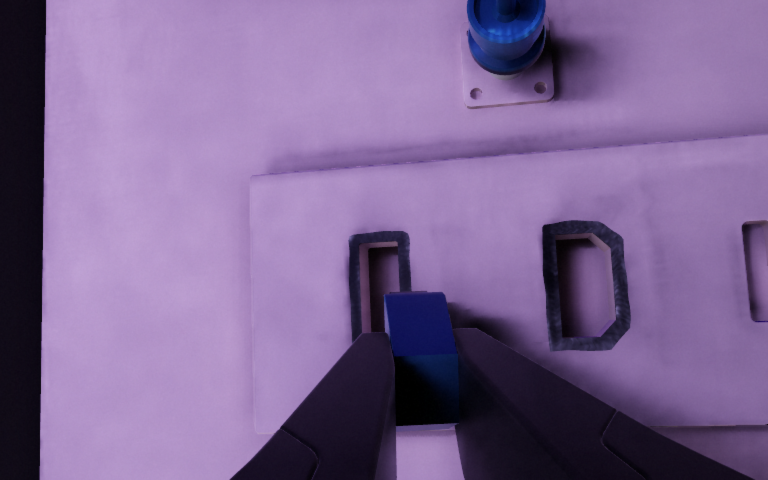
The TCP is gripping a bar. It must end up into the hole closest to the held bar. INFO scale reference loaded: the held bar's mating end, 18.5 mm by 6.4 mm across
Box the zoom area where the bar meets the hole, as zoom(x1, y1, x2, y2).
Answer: zoom(200, 120, 560, 480)
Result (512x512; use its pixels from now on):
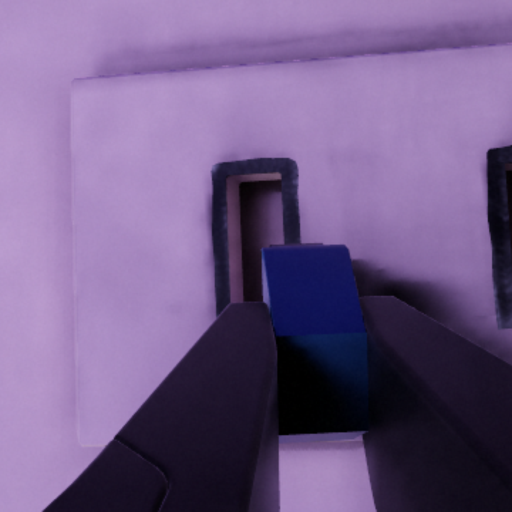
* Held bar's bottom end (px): (298, 319)
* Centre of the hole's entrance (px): (255, 247)
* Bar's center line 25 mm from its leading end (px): (321, 382)
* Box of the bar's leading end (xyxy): [269, 242, 326, 395]
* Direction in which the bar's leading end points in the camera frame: [-0.05, -0.10, 0.99]
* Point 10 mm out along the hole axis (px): (241, 244)
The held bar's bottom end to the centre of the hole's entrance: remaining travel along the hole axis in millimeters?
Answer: Hard to tell when looking along the axis: about 5 to 19 mm. A look from the side would settle it.
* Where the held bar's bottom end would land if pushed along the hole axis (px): (306, 317)
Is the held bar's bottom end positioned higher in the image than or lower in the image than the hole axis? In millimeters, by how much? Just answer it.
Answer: Lower, 9.0 mm
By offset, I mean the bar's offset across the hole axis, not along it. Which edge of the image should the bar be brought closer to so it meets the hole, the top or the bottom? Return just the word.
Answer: top
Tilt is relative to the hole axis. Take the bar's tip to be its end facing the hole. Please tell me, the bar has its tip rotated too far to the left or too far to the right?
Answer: Too far to the left.
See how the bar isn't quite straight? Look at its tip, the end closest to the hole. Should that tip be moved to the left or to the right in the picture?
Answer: Right
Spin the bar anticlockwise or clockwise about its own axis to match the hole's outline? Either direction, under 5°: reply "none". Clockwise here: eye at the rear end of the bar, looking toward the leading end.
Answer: none
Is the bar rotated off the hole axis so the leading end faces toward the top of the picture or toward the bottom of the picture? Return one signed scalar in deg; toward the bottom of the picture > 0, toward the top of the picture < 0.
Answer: -12
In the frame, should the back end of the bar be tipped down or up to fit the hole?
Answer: up
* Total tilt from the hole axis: 18°
